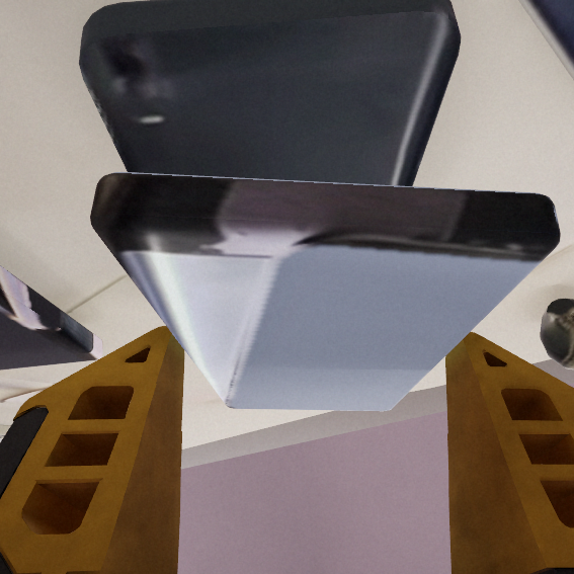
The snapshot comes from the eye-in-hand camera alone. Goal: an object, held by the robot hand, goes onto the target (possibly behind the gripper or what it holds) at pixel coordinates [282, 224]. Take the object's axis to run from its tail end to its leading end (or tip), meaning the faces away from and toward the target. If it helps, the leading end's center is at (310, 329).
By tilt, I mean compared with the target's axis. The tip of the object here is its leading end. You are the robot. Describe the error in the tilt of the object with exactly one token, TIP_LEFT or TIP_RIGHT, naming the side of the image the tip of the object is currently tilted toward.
TIP_RIGHT
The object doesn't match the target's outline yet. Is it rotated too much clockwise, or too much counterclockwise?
It's rotated too much clockwise.
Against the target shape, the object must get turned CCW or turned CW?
CCW
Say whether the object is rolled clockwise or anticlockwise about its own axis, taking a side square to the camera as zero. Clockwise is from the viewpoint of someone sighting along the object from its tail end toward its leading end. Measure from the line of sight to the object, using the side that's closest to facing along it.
Clockwise
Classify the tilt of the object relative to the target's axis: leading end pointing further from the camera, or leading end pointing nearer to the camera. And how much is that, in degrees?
0.3 degrees further
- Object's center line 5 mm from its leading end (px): (309, 347)
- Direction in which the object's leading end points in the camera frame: [-0.01, -0.92, 0.40]
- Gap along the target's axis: 32.2 mm
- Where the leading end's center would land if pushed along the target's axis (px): (298, 223)
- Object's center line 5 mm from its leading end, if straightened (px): (312, 347)
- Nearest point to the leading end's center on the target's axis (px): (291, 330)
